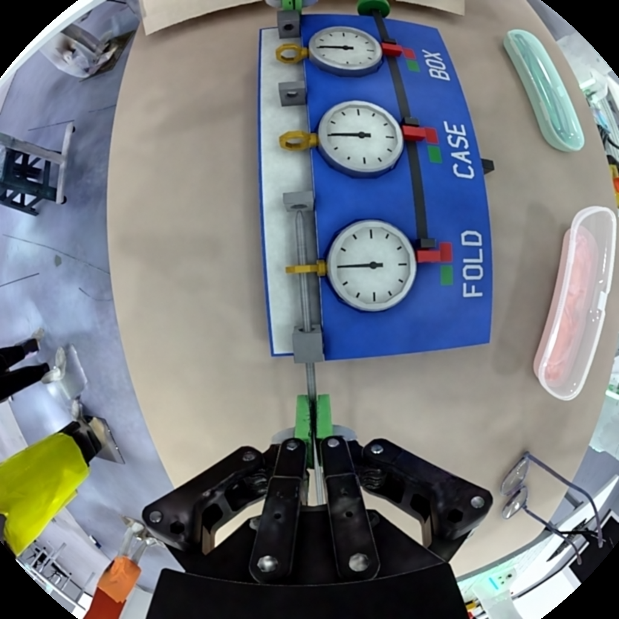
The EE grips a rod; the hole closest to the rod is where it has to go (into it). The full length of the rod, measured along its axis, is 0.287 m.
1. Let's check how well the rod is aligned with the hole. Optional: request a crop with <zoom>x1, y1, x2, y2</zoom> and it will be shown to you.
<zoom>240, 180, 340, 280</zoom>
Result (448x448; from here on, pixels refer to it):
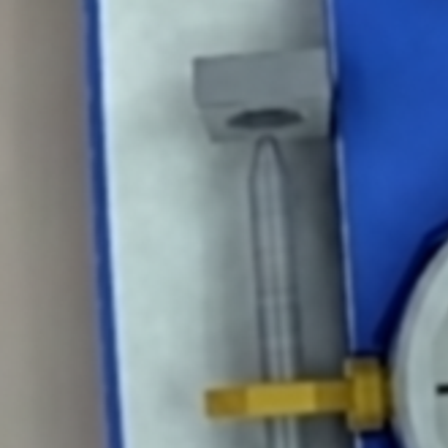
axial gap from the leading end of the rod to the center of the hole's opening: 3 mm
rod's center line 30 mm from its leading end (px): [284, 396]
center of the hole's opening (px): [265, 118]
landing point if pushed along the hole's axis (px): [265, 113]
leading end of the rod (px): [266, 136]
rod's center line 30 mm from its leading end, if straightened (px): [281, 396]

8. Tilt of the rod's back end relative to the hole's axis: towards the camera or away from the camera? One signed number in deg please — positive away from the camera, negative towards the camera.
-1

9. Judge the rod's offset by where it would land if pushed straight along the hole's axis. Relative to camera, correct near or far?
Far
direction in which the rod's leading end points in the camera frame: [-0.07, -0.99, -0.16]
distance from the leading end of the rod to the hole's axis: 3 mm
